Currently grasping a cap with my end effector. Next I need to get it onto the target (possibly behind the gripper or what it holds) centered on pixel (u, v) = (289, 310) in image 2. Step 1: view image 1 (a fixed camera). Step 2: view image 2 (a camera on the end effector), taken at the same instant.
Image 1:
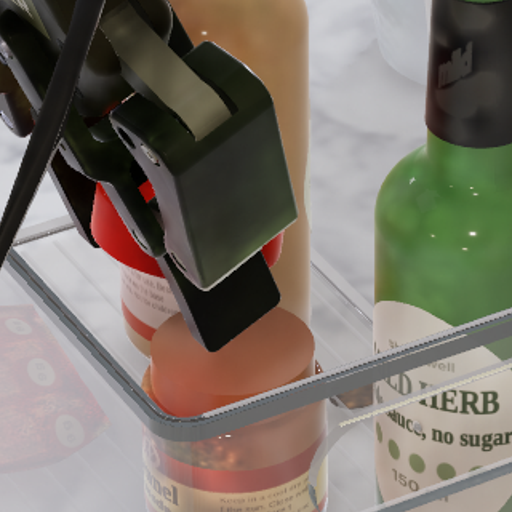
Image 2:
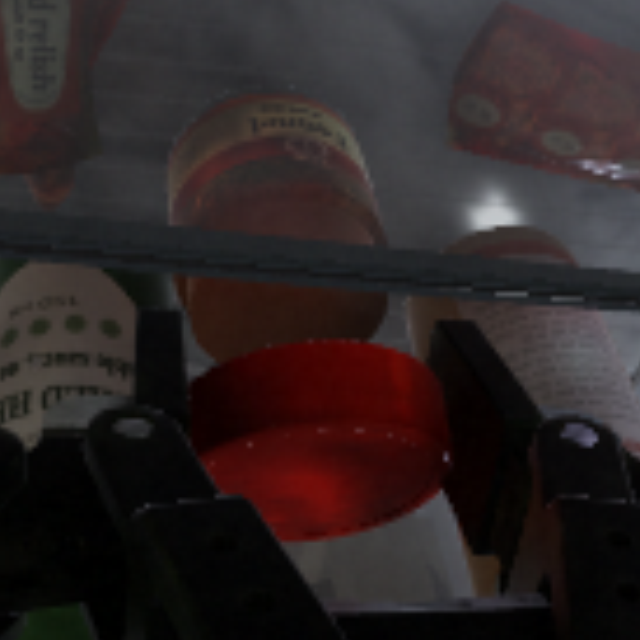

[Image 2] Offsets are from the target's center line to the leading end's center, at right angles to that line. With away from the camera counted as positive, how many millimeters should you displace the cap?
15.7 mm

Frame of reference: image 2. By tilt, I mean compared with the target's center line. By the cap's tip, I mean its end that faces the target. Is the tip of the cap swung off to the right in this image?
Yes.

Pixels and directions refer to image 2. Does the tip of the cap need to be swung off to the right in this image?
No.

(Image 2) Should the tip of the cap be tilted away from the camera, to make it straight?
Yes
